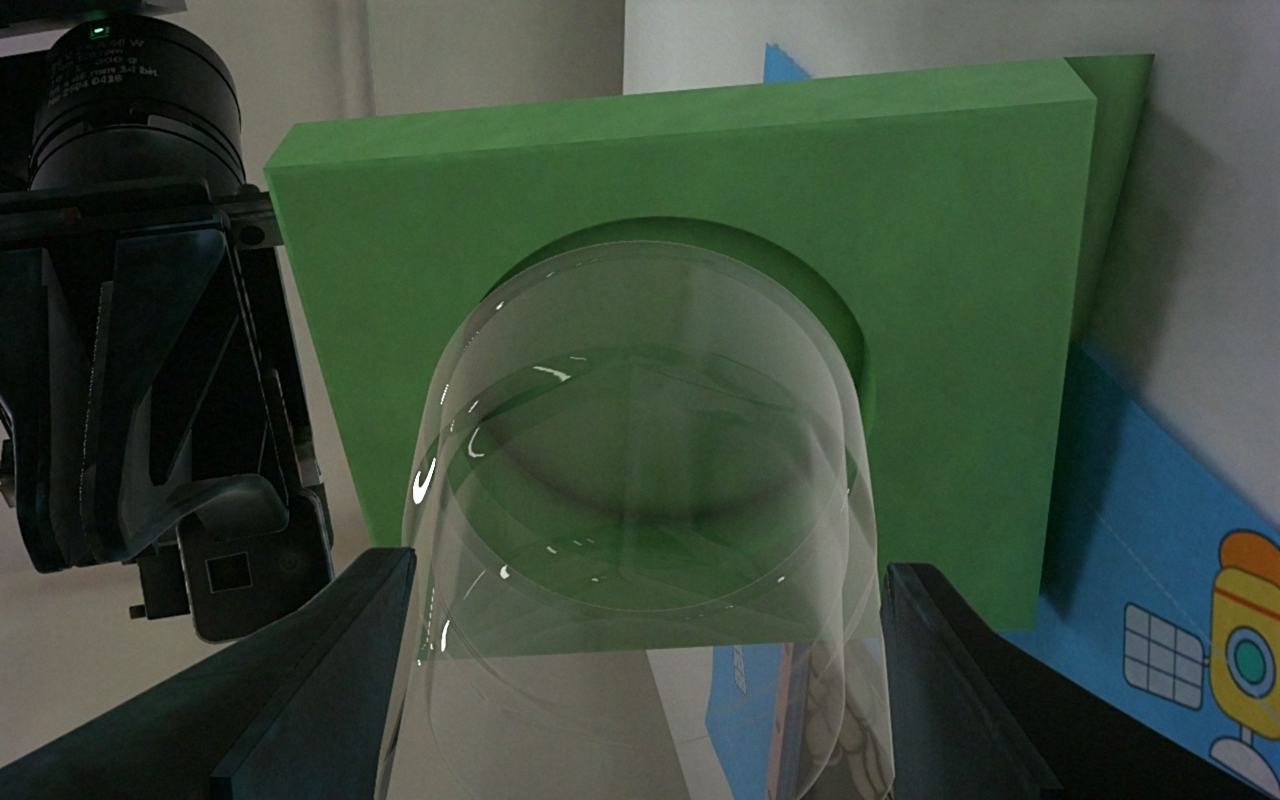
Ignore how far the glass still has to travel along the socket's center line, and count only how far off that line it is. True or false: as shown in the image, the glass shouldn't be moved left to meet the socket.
True
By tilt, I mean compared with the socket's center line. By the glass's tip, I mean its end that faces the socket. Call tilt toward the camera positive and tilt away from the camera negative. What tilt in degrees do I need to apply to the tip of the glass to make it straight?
+7°
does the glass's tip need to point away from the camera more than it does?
no
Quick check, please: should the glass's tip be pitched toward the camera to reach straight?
Yes
